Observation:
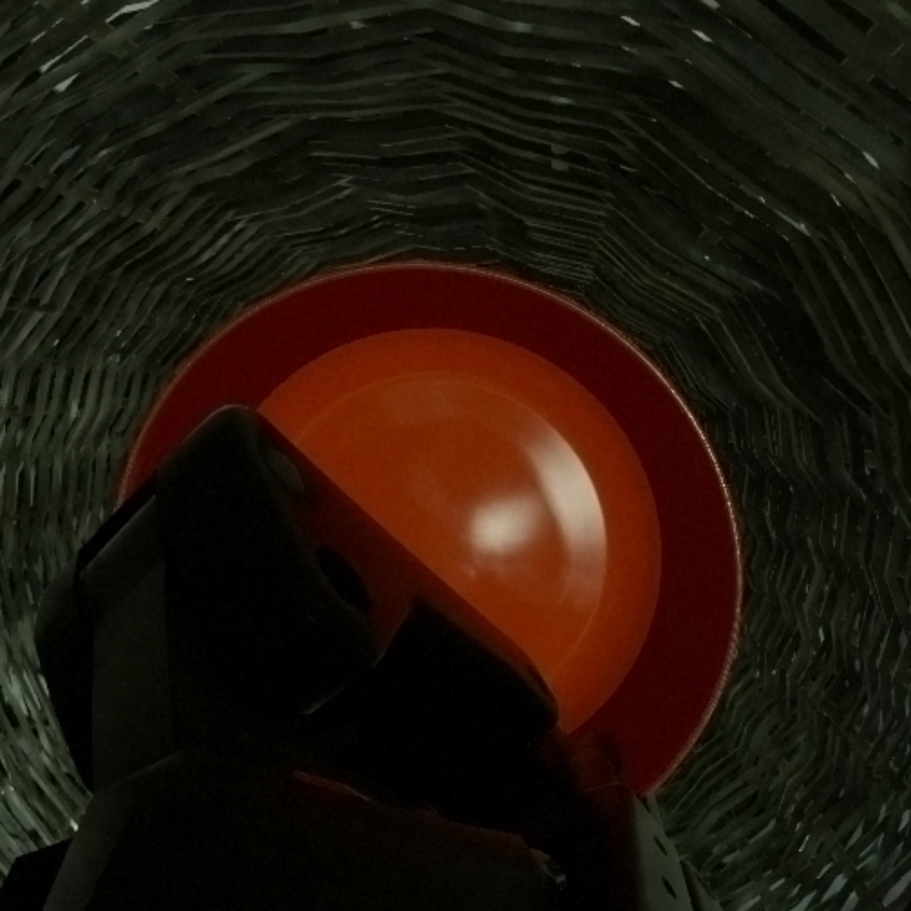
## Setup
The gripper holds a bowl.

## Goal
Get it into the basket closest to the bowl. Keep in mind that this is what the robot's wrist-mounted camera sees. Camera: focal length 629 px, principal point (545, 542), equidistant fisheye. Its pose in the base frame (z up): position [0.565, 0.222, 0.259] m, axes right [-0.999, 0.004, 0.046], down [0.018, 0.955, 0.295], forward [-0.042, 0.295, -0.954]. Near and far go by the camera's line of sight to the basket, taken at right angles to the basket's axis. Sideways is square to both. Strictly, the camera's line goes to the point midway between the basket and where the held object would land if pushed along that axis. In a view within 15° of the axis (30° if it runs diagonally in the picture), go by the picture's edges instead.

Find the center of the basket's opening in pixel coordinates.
(419, 592)
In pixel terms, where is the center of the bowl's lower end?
(432, 556)
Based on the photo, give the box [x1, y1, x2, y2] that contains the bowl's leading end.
[251, 360, 623, 727]
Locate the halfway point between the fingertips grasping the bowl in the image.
(588, 791)
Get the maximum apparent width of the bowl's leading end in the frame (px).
375 px
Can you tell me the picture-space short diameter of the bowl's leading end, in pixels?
364 px
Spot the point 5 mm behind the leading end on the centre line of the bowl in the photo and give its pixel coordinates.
(430, 561)
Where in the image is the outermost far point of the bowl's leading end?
(372, 715)
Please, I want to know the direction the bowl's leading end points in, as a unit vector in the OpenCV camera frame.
[-0.07, -0.21, 0.98]
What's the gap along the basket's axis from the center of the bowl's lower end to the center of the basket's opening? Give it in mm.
25.9 mm
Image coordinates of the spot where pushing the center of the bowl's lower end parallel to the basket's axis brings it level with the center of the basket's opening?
(444, 526)
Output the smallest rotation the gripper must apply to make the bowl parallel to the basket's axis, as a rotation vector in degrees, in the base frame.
[-5, 2, 0]
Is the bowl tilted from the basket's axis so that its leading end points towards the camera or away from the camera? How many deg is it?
Away, 5°
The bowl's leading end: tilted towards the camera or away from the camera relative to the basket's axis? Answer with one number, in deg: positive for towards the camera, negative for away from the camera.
-5
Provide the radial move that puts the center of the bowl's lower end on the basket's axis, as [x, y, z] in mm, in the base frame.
[8.5, 19.4, 0.0]
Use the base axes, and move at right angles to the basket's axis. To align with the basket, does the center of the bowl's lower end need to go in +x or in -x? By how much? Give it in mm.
+x, 8.5 mm
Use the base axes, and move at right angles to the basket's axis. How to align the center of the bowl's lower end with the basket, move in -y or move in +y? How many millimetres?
+y, 19.4 mm
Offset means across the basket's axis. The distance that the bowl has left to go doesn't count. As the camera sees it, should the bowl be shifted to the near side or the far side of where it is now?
the far side
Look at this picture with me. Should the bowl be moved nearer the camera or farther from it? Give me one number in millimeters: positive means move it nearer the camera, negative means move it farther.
-21.1 mm
